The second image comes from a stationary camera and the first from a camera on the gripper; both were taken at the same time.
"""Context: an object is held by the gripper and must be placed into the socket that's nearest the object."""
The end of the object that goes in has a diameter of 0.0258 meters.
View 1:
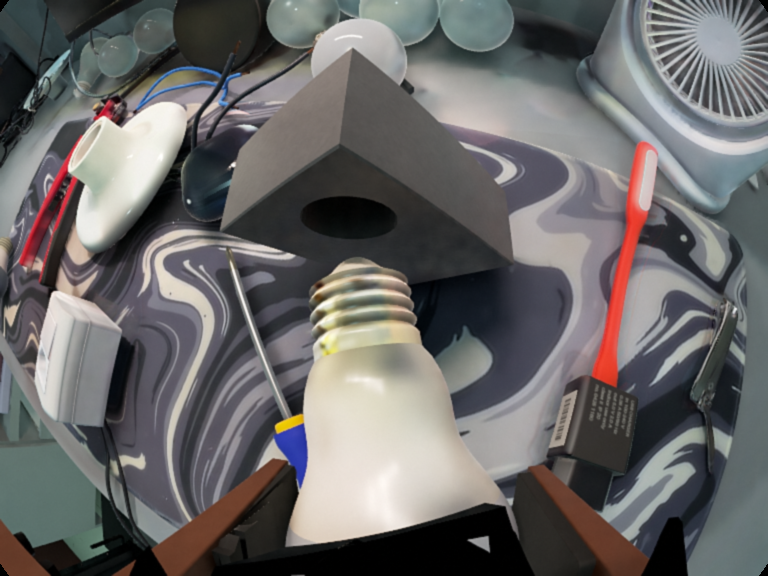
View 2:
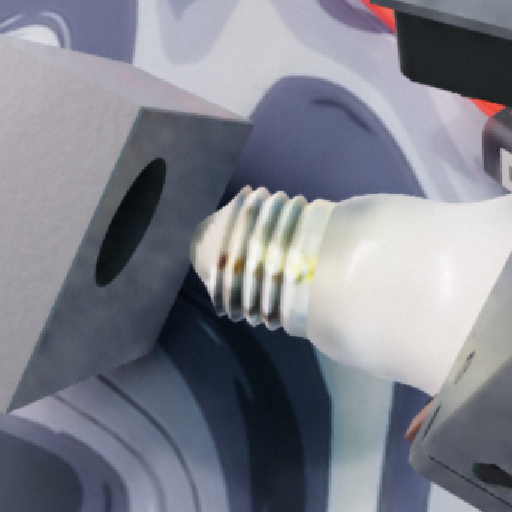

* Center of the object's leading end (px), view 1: x=354, y=263
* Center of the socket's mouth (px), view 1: x=348, y=220
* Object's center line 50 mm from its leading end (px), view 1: x=386, y=462
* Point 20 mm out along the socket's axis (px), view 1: x=344, y=291
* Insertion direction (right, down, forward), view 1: [0.02, -0.97, 0.24]
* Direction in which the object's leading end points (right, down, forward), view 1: [-0.16, -0.91, 0.37]
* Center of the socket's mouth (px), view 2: x=131, y=222
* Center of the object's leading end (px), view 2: x=195, y=242
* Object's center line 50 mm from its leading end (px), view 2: x=457, y=300
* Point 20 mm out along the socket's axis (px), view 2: x=225, y=268
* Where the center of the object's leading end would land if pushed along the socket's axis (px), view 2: x=137, y=214
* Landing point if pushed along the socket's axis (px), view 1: x=357, y=220
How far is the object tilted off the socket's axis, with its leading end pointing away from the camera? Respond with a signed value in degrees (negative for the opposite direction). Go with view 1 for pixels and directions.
+9
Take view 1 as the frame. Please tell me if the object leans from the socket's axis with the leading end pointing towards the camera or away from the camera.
Away
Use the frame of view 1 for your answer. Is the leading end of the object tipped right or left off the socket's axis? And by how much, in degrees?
Left, 10°
